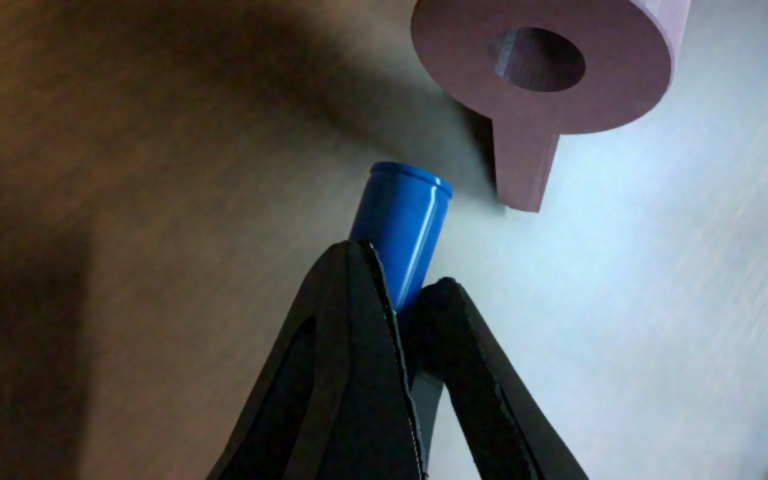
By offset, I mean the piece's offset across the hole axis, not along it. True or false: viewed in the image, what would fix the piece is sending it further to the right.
True
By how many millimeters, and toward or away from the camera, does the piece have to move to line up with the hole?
6.2 mm away from the camera.
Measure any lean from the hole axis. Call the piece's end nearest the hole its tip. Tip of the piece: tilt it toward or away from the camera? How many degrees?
Away, 10°
